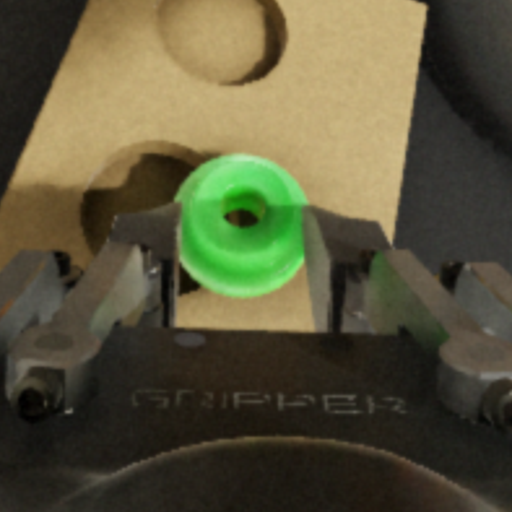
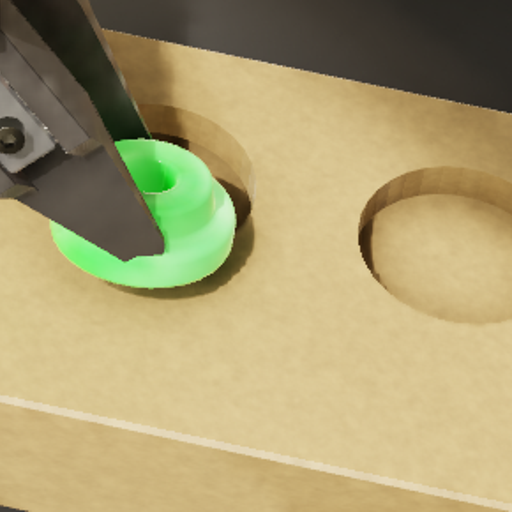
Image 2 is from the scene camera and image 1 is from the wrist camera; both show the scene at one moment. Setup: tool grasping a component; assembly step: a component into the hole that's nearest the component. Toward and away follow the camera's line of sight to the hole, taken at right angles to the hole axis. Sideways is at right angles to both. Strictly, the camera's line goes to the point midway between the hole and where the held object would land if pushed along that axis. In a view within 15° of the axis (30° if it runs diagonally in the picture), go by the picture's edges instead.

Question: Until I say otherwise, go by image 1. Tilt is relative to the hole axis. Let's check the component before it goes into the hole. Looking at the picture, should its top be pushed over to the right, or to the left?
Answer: Right
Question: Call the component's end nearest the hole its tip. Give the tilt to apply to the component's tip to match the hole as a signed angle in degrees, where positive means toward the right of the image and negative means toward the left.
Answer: -12°
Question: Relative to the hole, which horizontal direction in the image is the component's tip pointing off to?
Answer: Right
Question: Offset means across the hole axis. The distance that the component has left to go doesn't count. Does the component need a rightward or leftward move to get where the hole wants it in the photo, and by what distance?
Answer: Leftward, 17.8 mm
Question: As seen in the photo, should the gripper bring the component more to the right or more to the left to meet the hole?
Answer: It should bring it more to the left.
